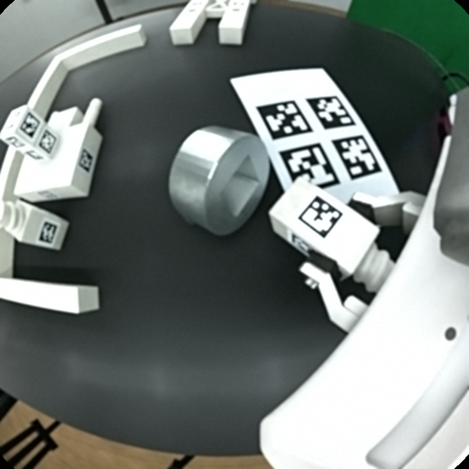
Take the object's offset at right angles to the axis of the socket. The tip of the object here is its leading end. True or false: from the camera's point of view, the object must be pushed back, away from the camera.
False
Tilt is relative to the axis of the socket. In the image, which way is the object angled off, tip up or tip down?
Tip up
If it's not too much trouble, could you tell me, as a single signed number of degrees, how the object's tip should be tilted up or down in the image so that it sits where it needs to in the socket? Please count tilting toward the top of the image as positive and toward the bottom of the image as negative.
-9.2°
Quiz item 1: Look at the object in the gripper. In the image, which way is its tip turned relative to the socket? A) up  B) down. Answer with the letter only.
A
